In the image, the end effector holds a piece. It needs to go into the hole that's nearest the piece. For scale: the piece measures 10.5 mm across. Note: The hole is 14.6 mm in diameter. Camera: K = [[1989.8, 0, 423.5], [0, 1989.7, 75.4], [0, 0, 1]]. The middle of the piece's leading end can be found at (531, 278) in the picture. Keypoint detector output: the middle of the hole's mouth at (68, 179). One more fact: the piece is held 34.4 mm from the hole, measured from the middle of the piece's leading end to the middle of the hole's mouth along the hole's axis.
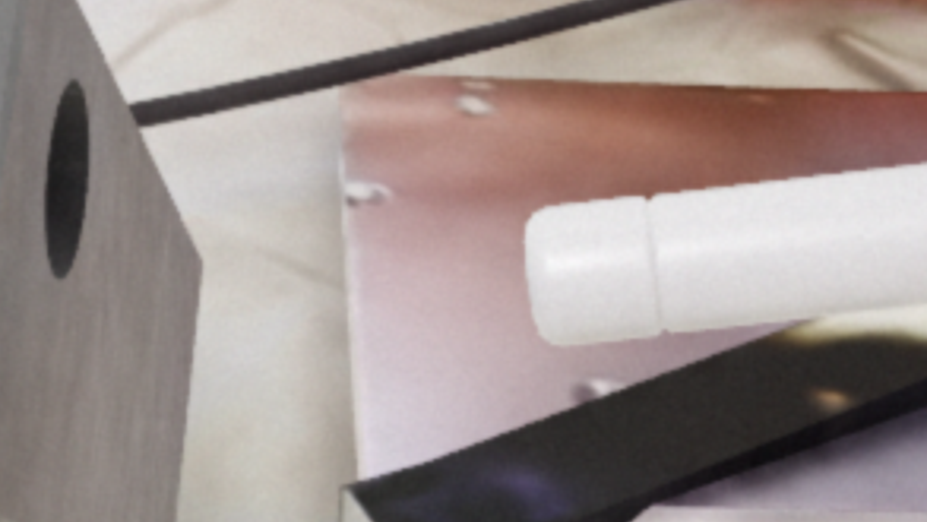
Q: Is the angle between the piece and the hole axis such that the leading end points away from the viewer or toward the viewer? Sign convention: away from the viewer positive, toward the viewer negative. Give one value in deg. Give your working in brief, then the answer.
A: If it were straight, the piece would be seen about 91° from end-on
It's seen about 85° from end-on
Its tail end leans 91 - 85 = 6° toward the viewer, so its leading end points away from the viewer
So: 6
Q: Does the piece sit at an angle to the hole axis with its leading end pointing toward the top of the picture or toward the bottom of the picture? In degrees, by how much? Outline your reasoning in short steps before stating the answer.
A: Leading end at (531, 278)
20 mm back along its center line: (796, 248)
If it were straight, that would be at (795, 295)
The difference has a component of 46.6 px toward the top of the picture
At about 13.38 px/mm, that's 46.6 / 13.38 = 3.5 mm
Its tail end leans asin(3.5 / 20) = 10° that way, so its leading end points toward the bottom of the picture
So: 10° down
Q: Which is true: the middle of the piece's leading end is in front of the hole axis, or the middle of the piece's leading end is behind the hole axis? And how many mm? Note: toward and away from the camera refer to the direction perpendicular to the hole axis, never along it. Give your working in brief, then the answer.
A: Leading end at (531, 278), hole at (68, 179)
Gap along the axis ≈ 34.4 mm
Pushed straight in, it lands at (81, 250)
Its miss has a component of 18.2 px away from the viewer
Scale that way ≈ 2.73 px/mm
Offset = 18.2 / 2.73 = 6.7 mm
So: 6.7 mm behind
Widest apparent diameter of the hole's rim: 200 px
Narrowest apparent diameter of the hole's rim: 42 px
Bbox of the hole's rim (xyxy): [45, 80, 89, 279]
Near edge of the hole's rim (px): (46, 176)
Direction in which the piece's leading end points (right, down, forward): [-0.98, 0.12, 0.13]
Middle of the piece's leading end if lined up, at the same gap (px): (537, 208)
